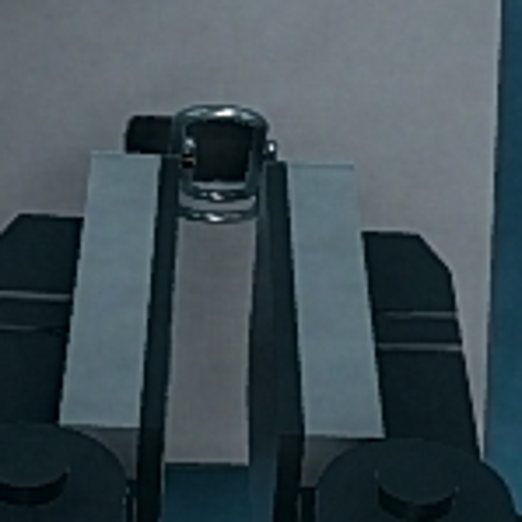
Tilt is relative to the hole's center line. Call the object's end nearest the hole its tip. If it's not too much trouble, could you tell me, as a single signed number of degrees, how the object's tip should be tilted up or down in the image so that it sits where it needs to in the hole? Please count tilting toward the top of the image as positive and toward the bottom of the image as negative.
+18°
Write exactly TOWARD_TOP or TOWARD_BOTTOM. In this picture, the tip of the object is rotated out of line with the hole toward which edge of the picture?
TOWARD_BOTTOM
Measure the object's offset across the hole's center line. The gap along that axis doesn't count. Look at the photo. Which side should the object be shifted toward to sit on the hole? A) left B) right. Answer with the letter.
A
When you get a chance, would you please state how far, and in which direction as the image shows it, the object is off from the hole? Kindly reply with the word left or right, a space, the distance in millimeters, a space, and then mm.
right 1.3 mm
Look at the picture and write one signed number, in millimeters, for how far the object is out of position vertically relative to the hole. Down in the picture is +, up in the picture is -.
+5.5 mm
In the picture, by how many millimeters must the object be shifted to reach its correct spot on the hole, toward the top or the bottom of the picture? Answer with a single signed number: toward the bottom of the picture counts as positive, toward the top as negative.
-5.5 mm
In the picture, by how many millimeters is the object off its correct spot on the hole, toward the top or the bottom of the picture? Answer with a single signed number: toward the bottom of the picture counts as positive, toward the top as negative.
+5.5 mm
